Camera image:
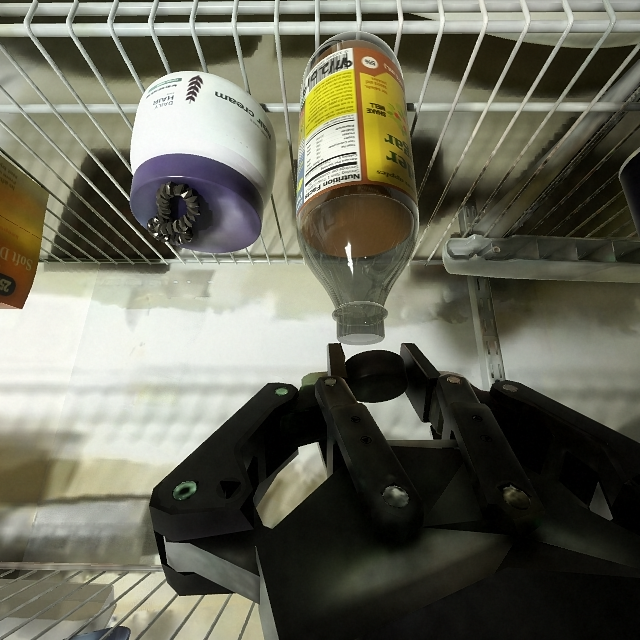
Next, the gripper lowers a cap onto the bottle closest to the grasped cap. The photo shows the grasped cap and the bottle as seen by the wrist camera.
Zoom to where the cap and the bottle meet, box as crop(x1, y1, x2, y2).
crop(320, 310, 450, 440)
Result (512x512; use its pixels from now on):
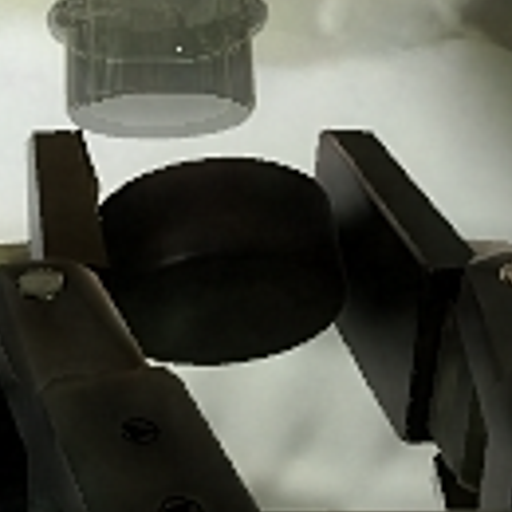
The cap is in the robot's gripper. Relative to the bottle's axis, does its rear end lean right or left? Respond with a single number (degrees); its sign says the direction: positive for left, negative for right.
-5
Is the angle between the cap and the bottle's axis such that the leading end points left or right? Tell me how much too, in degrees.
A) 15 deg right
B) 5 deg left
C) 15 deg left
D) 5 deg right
B
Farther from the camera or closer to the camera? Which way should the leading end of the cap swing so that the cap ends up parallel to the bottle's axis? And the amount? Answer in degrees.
closer, 20 deg
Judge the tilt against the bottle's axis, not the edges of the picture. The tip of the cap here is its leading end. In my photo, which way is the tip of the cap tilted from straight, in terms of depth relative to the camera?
Away from the camera
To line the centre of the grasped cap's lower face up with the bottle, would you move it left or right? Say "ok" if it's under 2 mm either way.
left
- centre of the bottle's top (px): [158, 118]
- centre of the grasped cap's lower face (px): [209, 223]
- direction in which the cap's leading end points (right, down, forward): [-0.02, -0.77, 0.64]
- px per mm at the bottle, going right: 7.7
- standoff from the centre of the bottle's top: 13.9 mm
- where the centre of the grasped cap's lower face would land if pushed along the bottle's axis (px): [205, 116]
